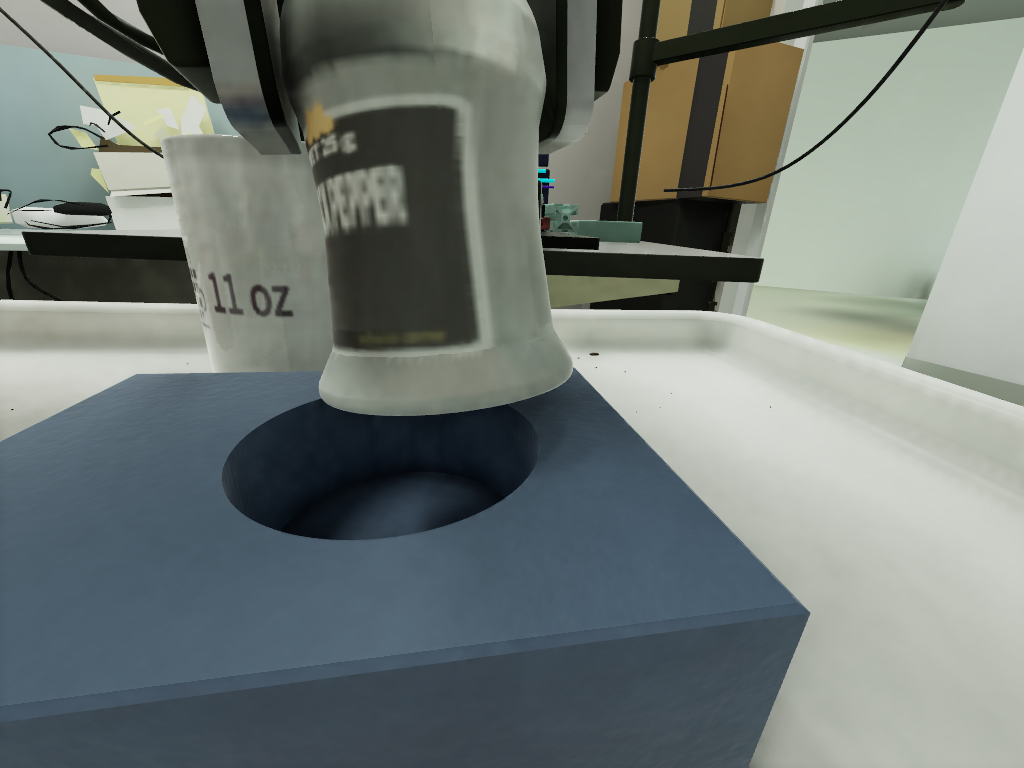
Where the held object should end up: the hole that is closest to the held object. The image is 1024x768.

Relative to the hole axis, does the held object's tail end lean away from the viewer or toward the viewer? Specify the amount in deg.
away, 8°

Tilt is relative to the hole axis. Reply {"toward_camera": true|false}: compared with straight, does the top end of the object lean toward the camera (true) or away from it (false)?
{"toward_camera": false}

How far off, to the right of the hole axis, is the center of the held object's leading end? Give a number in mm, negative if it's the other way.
10.2

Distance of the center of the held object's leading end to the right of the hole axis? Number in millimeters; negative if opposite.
10.2

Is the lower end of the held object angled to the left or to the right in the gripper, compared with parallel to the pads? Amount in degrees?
0°

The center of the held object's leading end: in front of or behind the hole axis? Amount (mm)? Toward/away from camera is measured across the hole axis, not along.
behind, 7.1 mm

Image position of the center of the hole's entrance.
(395, 437)

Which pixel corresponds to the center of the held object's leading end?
(451, 378)

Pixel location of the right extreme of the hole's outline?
(534, 429)

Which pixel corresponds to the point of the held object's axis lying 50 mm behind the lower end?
(418, 68)

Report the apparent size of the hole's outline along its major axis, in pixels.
319 px

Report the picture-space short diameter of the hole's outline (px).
150 px

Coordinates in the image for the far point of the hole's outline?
(400, 385)

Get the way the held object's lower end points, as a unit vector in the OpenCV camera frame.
[0.07, 0.97, 0.24]

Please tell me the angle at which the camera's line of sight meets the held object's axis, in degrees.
77°

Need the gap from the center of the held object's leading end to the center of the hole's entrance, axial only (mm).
7.9 mm

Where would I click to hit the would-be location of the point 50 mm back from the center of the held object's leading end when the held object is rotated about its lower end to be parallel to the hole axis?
(447, 50)

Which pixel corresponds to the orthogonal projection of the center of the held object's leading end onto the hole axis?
(392, 395)

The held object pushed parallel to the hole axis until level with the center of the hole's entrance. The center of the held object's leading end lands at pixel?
(452, 416)

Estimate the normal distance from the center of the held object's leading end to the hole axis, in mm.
12.4 mm
